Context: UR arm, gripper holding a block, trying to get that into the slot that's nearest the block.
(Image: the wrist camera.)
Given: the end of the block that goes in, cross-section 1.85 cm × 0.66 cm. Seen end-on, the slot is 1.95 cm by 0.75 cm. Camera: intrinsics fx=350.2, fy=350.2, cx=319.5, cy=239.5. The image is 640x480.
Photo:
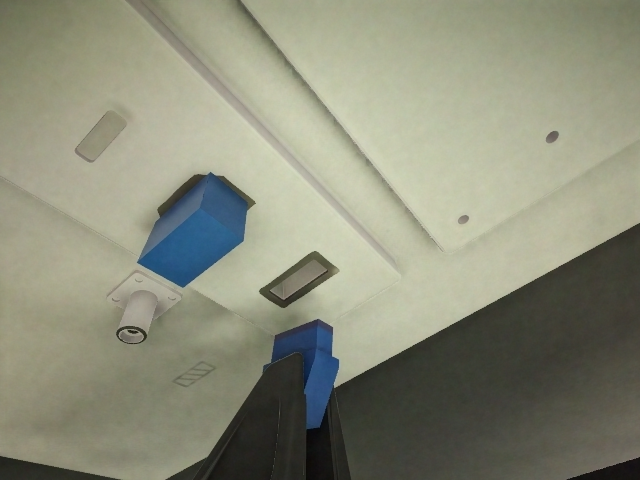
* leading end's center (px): [303, 331]
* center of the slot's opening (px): [298, 281]
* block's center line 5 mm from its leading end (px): [301, 347]
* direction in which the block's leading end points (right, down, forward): [0.06, -0.77, 0.64]
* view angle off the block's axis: 65°
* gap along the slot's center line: 13.3 mm
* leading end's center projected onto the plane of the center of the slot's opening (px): [299, 298]
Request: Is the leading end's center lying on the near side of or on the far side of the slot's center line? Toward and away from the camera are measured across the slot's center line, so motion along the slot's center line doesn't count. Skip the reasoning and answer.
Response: far side
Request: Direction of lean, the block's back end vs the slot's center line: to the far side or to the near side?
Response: far side
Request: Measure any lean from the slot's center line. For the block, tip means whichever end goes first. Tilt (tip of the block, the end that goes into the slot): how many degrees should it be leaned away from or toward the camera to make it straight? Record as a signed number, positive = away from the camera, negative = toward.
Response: 11°
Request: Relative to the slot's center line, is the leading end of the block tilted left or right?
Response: right
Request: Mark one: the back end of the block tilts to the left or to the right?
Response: left
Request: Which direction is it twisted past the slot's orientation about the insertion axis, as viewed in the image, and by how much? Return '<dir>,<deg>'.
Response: counterclockwise,4
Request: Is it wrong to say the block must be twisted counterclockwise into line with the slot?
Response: Yes
